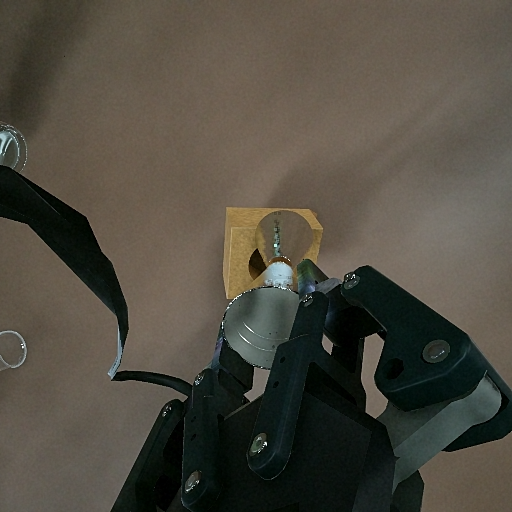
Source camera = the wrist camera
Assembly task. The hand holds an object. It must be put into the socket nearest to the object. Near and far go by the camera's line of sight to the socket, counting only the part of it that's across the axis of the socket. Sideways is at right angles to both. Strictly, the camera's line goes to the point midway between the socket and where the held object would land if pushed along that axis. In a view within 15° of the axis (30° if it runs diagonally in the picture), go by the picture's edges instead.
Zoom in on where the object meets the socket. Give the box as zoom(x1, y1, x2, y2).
zoom(160, 150, 440, 430)
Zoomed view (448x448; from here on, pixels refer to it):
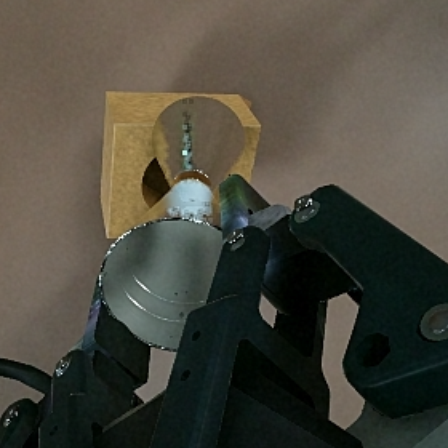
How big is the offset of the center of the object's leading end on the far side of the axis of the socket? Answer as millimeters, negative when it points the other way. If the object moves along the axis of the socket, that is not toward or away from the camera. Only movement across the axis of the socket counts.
-23.6
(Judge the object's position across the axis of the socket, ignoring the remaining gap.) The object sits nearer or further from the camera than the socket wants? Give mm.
Nearer, 23.6 mm.
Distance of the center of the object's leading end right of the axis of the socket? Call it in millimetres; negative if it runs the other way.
13.5
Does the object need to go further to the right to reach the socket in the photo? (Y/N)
N
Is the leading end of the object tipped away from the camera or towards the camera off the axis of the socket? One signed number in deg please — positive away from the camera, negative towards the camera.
11
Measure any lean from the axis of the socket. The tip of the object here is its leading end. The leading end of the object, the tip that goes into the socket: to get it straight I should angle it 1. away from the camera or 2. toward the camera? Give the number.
2
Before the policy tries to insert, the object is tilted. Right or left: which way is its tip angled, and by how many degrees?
Right, 13 degrees
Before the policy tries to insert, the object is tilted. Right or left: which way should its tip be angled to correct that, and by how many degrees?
Left, 13 degrees
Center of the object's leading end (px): (198, 140)
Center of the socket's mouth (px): (186, 183)
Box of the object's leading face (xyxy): [151, 96, 245, 182]
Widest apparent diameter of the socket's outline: 90 px
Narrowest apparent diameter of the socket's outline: 75 px
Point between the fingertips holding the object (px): (180, 243)
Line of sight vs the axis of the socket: 33 degrees
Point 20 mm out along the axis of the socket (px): (195, 204)
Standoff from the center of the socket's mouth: 7.1 mm
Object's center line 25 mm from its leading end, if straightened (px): (211, 166)
